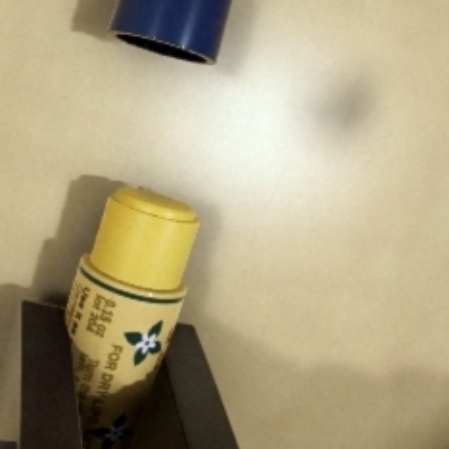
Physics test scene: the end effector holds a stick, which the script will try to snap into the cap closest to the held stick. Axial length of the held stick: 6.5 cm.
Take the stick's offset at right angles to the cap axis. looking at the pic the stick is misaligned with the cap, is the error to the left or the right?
to the right

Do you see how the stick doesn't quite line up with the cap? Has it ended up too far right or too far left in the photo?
It's ended up too far right.
